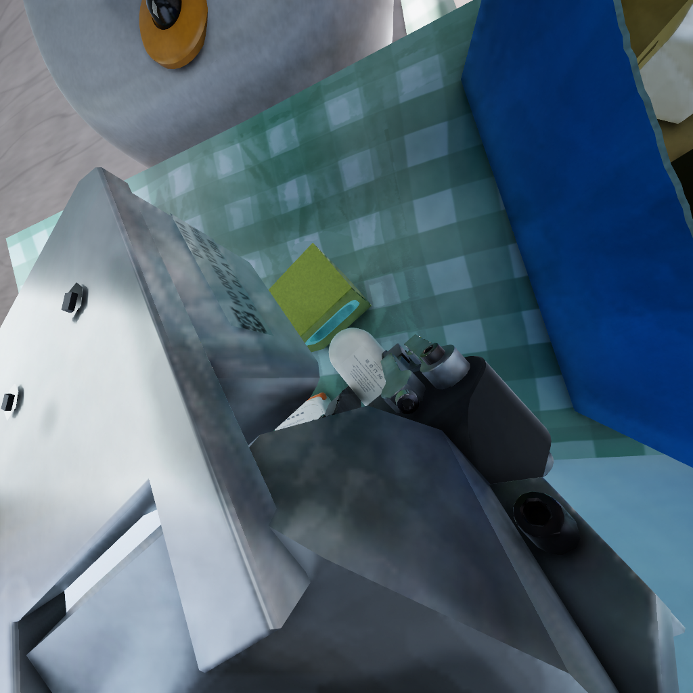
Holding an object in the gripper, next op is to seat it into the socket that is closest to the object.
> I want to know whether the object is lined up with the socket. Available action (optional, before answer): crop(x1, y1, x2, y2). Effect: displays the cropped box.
crop(260, 280, 400, 420)
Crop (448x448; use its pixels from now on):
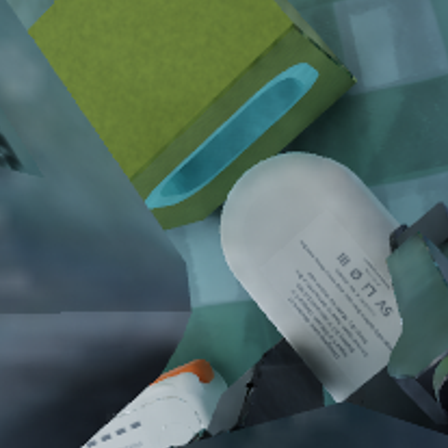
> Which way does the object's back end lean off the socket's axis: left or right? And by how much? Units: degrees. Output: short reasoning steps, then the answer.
Leading end at (253, 173)
50 mm back along its center line: (386, 332)
If it were straight, that would be at (385, 330)
The difference has a component of 0.0 px right
At about 4.2 px/mm, that's 0.0 / 4.2 = 0.0 mm
Its back end leans asin(0.0 / 50) = 0° that way
Answer: 0 degrees
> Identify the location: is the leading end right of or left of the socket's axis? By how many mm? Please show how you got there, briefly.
Leading end at (253, 173), socket at (234, 139)
Gap along the axis ≈ 9.3 mm
Pushed straight in, it lands at (229, 144)
Its miss has a component of 6.9 px left
Scale that way ≈ 4.05 px/mm
Offset = 6.9 / 4.05 = 1.7 mm
Answer: left, 1.7 mm
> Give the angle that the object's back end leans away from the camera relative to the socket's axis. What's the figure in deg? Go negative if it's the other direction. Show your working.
If it were straight, the object would be seen about 81° from end-on
It's seen about 77° from end-on
Its back end leans 81 - 77 = 4° toward the camera, so its leading end points away from the camera
Answer: -4
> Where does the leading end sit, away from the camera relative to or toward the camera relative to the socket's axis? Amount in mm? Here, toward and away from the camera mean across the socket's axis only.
Hard to tell from this view: somewhere between 6.0 mm toward and 5.0 mm away. I'd look again from closer, or from another side.
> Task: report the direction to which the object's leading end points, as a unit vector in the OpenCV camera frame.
[-0.63, -0.76, 0.17]
